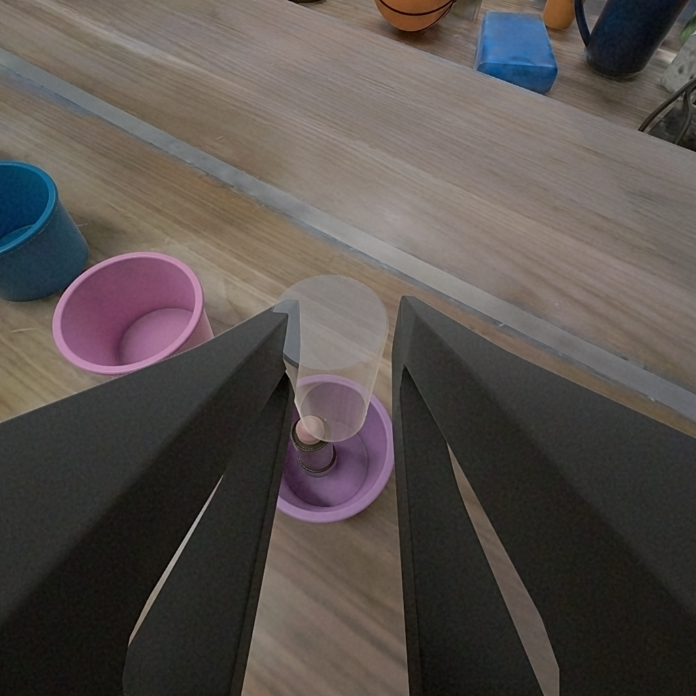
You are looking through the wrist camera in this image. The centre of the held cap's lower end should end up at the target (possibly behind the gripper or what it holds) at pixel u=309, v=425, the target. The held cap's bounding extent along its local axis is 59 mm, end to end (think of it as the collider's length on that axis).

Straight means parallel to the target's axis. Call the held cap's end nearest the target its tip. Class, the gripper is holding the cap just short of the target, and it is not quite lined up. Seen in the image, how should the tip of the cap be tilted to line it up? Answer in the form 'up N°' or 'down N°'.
down 3°

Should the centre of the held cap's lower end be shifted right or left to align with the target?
Left

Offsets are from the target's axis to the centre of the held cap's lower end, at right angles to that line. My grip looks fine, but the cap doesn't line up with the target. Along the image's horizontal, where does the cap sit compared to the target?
To the right of it.

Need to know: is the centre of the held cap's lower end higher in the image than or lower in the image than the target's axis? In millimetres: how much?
Lower, 2 mm

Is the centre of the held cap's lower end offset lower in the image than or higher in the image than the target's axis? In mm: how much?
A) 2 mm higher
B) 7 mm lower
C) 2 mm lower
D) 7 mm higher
C

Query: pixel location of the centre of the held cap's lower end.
(333, 410)

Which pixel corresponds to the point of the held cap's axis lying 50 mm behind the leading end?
(333, 342)

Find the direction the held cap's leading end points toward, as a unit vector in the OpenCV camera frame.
[-0.04, 0.41, 0.91]

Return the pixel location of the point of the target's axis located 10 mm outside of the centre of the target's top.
(307, 417)

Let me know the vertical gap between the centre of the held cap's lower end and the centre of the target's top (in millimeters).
25 mm

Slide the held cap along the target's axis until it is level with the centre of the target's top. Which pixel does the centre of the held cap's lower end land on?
(333, 431)

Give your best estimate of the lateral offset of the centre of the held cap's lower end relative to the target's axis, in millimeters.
9 mm
